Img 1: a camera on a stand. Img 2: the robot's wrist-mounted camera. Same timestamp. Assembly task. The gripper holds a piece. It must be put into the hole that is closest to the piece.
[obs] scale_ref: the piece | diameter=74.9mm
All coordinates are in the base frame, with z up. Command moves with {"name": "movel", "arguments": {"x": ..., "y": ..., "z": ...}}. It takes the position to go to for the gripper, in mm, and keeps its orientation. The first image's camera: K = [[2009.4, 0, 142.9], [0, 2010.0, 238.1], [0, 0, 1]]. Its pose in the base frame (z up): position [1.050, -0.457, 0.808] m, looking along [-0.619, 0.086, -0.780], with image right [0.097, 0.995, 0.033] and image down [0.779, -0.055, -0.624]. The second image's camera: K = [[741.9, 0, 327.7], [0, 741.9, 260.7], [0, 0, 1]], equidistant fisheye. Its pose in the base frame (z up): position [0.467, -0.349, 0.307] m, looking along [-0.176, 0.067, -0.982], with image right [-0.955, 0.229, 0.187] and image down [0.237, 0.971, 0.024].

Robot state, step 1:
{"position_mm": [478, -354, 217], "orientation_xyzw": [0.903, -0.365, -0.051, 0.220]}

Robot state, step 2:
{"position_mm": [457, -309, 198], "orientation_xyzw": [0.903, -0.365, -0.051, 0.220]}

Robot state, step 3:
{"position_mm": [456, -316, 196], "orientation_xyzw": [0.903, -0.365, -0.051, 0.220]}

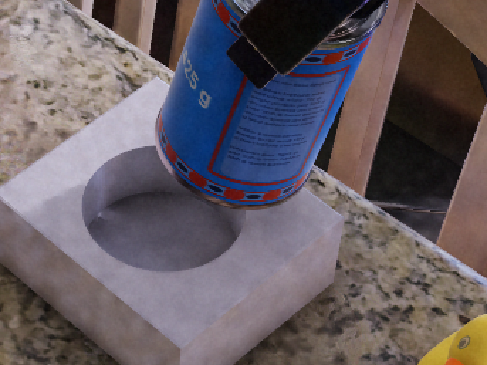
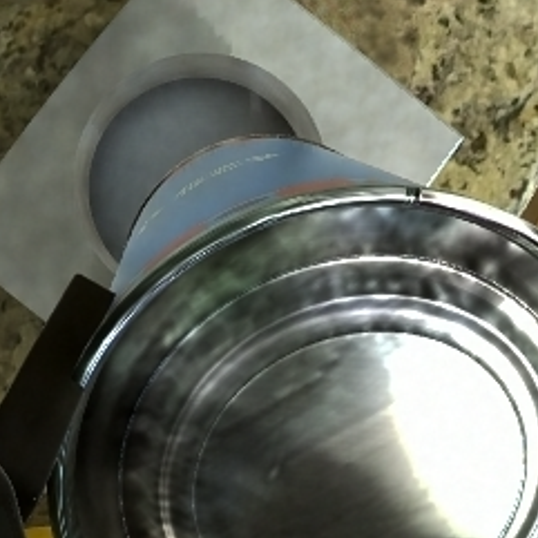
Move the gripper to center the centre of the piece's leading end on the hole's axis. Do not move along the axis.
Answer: {"name": "movel", "arguments": {"x": 465, "y": -348, "z": 196}}
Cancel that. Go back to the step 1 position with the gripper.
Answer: {"name": "movel", "arguments": {"x": 478, "y": -354, "z": 217}}
